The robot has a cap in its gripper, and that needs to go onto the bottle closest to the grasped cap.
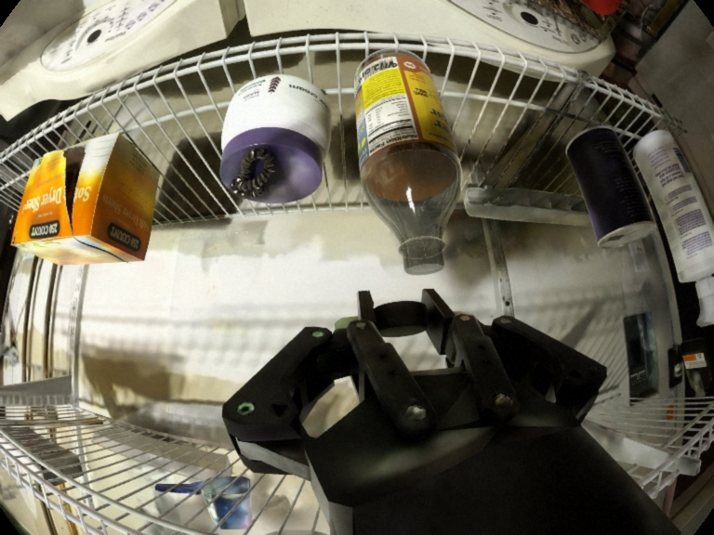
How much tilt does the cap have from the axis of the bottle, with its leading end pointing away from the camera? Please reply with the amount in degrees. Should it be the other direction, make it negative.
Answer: 6.9
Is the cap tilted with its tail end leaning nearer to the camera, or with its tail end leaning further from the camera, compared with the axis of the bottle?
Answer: Nearer
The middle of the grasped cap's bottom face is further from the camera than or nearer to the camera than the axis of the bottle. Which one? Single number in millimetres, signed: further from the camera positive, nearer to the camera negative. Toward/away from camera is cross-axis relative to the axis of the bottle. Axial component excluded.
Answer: -8
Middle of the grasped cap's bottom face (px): (399, 309)
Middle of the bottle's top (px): (424, 270)
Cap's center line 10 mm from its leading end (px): (400, 327)
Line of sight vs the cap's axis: 73.5 deg
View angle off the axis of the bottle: 73.4 deg
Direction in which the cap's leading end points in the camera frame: [-0.05, -0.90, 0.43]
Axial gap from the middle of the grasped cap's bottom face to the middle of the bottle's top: 24 mm
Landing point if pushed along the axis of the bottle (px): (396, 268)
